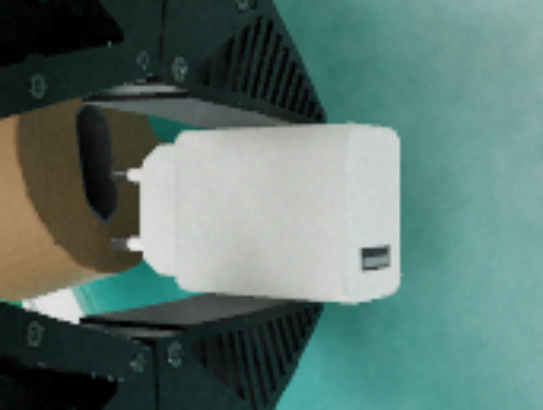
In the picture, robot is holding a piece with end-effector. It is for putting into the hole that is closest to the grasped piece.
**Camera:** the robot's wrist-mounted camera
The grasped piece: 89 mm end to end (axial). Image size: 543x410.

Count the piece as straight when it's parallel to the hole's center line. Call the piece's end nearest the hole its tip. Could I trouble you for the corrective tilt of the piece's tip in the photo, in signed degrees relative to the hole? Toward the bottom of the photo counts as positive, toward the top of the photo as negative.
+12.0°
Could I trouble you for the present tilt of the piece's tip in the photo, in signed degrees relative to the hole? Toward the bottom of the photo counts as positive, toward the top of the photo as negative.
-12.0°
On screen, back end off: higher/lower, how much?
Lower, 12.0°
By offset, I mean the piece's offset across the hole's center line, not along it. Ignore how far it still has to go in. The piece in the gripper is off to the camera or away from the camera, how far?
To the camera, 6.2 mm.
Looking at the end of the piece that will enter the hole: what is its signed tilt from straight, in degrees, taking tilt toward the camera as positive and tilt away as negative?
-10.6°
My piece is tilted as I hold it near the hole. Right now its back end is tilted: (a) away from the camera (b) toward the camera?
b
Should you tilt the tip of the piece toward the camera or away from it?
toward
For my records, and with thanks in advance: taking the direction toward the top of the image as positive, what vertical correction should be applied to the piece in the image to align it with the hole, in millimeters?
+14.3 mm
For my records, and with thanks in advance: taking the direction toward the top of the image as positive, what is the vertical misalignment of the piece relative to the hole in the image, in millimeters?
-14.3 mm
